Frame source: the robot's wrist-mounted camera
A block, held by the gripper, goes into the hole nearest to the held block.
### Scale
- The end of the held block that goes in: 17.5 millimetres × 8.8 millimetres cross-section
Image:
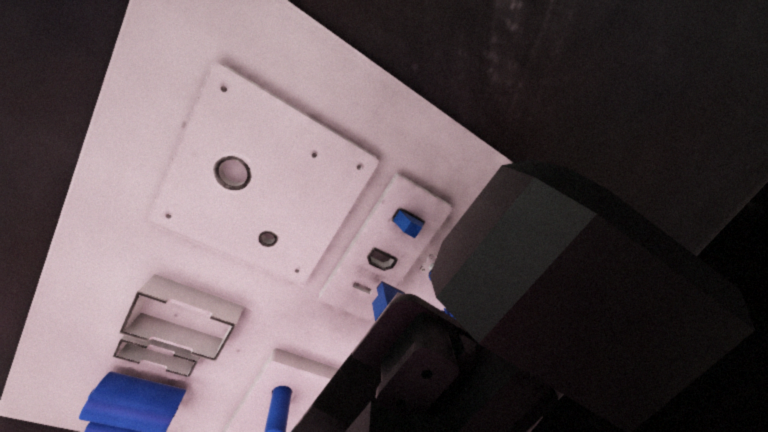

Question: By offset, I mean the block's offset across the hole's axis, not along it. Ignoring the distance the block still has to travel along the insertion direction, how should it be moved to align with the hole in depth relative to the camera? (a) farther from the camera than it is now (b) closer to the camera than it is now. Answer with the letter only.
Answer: a
